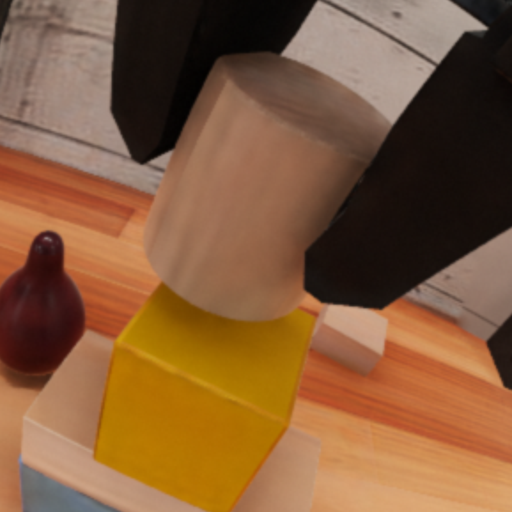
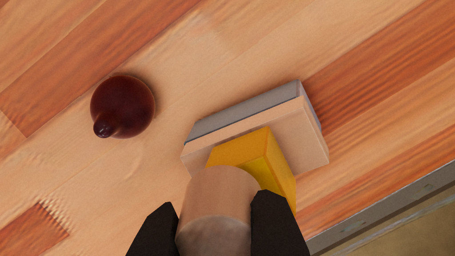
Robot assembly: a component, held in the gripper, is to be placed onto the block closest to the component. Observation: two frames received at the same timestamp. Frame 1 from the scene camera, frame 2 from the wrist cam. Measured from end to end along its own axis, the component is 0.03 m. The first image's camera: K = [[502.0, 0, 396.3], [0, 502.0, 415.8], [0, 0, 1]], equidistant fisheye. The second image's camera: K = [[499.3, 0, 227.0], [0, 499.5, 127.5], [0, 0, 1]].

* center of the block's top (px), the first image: [230, 326]
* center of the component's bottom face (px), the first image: [227, 255]
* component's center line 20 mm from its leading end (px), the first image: [282, 156]
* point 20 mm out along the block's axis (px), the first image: [283, 223]
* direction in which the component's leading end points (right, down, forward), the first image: [-0.57, 0.52, 0.63]
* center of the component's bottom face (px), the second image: [223, 197]
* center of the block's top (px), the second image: [247, 198]
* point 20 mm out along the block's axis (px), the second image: [242, 228]
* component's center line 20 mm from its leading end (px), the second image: [220, 232]
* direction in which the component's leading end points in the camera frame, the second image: [0.05, -0.46, 0.89]
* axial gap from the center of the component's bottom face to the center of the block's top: 7.0 mm
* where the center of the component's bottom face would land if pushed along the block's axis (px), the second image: [226, 188]
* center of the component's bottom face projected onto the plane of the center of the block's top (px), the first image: [212, 288]
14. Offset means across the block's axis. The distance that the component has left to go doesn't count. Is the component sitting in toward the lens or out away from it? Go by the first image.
out
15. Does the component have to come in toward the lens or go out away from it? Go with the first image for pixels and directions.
in
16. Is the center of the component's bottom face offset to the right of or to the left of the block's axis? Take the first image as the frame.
left
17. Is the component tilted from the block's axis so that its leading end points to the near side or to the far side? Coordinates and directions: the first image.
far side
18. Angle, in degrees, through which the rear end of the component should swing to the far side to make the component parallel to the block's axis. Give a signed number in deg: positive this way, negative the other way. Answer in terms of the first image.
6.0
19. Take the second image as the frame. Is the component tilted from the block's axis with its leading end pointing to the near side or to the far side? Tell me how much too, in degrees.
3.4 degrees to the near side
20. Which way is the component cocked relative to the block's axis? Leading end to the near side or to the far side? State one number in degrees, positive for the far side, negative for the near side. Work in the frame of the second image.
-3.4
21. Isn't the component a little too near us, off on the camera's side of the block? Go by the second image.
Yes
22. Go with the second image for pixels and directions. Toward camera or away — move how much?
2.4 mm away from the camera.
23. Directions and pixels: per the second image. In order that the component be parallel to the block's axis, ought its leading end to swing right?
yes
